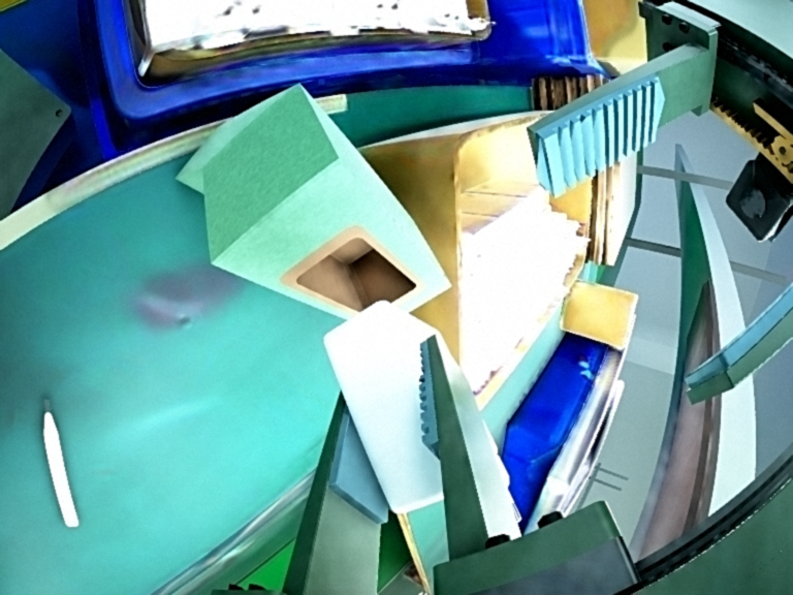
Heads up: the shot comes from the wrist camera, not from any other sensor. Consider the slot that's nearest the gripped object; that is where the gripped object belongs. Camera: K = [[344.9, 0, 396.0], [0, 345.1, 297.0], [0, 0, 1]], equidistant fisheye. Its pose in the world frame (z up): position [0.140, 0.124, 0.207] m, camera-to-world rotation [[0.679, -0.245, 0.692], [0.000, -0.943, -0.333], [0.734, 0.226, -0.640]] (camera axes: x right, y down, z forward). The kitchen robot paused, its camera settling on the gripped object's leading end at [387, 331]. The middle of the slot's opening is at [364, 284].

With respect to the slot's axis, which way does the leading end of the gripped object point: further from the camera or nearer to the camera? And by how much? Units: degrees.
1° further
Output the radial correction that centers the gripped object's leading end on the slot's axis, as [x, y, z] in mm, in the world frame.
[1.2, -2.2, -1.5]
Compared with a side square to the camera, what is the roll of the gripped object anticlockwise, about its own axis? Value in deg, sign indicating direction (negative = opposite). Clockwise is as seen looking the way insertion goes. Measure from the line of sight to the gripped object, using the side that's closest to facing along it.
19
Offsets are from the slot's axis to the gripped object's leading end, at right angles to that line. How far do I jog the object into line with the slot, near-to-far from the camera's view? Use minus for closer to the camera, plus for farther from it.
+2.9 mm
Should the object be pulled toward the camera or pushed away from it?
pushed
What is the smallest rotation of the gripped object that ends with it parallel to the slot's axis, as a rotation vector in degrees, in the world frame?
[0, 1, 1]
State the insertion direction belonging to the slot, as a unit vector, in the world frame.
[0.21, 0.64, -0.74]
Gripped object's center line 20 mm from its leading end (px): [408, 376]
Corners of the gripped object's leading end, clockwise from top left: [320, 334], [381, 295], [436, 328], [391, 354]
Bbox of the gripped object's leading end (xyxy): [320, 295, 436, 354]
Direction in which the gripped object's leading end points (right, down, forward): [-0.39, -0.82, 0.42]
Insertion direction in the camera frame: [-0.40, -0.82, 0.41]
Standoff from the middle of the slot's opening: 25.0 mm
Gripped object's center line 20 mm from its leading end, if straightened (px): [408, 376]
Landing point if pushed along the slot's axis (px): [364, 280]
